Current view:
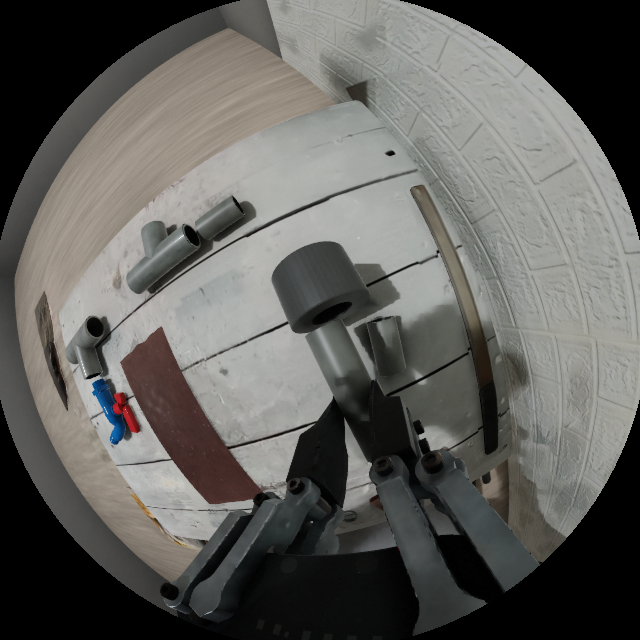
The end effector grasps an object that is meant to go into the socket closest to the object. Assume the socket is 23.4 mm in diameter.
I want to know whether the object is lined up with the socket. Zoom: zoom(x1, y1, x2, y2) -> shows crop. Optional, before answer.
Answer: zoom(220, 250, 440, 470)
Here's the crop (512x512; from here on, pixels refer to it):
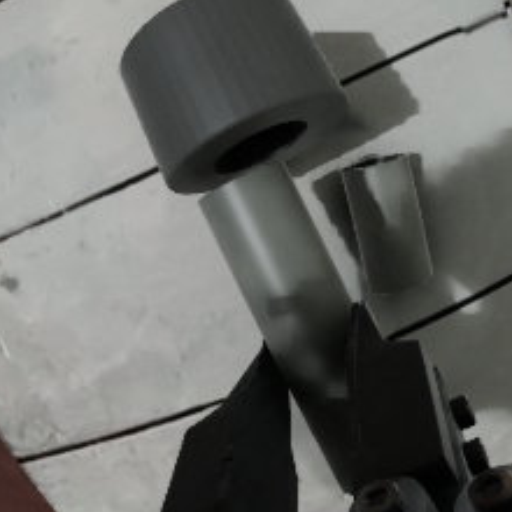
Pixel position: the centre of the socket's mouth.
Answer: (260, 148)
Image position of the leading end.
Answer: (240, 181)
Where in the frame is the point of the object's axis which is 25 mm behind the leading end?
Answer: (289, 281)
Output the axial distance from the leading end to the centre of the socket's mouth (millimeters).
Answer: 4
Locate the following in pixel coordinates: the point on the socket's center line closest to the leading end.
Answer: (268, 164)
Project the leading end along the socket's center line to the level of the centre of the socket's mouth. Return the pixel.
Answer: (232, 166)
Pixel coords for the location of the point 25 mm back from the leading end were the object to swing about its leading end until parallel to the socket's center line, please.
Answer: (288, 282)
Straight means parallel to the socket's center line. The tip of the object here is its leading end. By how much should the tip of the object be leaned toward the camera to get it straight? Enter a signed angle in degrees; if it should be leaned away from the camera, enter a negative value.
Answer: -7°
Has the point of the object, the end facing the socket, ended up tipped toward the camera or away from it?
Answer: Toward the camera
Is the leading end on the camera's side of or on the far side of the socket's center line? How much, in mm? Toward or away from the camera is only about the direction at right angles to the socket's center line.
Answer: 3 mm to the far side
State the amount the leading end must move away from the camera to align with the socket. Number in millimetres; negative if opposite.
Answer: -3
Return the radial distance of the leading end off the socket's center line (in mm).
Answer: 8
